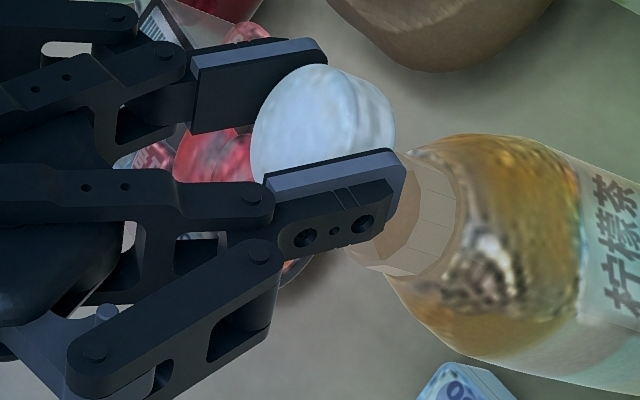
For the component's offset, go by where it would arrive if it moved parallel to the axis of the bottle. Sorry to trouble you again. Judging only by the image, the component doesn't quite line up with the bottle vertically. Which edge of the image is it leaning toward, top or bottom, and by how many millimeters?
Top, 12.0 mm
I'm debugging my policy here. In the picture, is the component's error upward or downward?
Upward
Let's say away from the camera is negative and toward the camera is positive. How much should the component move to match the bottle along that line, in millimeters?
-4.1 mm
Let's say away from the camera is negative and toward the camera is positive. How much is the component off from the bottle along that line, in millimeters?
+4.1 mm
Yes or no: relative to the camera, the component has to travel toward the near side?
No
